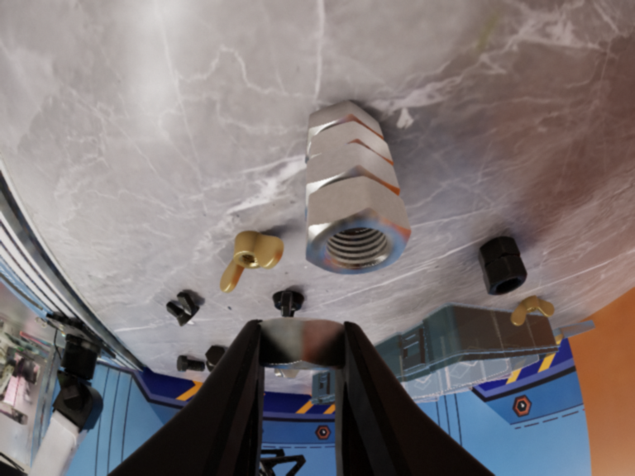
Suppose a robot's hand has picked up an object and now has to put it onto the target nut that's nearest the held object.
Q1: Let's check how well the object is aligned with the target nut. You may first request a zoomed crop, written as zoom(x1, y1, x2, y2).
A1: zoom(200, 180, 480, 460)
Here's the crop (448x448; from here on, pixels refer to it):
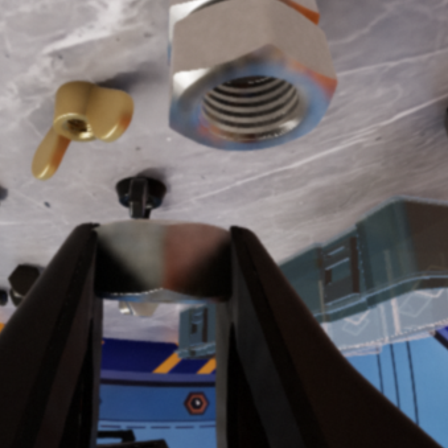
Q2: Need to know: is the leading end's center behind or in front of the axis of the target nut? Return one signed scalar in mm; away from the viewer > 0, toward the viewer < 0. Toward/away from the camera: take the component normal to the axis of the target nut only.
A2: 19.6
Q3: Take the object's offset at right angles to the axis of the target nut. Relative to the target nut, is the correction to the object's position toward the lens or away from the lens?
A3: Toward the lens
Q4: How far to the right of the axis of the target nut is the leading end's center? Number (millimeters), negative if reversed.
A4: -13.9
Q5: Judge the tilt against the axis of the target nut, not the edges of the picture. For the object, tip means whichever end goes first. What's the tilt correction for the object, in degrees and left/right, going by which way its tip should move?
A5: 2° left
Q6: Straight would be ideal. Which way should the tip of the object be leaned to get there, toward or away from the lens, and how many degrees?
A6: Away from the lens, 10°
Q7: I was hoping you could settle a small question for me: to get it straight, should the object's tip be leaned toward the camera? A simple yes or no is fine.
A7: No
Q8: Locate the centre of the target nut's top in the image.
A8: (250, 113)
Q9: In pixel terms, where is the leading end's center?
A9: (164, 232)
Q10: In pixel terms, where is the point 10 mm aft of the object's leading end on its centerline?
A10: (162, 290)
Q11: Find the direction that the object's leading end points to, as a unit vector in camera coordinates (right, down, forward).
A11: [0.02, -0.88, 0.47]
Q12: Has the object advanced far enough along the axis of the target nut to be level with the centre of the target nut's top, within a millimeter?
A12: no
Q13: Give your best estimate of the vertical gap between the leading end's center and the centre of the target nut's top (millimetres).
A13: 10.5 mm
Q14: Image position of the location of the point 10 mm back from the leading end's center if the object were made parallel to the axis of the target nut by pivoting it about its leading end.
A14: (163, 289)
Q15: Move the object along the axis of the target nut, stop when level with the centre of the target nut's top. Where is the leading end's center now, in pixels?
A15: (165, 177)
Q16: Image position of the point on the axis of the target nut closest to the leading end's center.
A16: (256, 178)
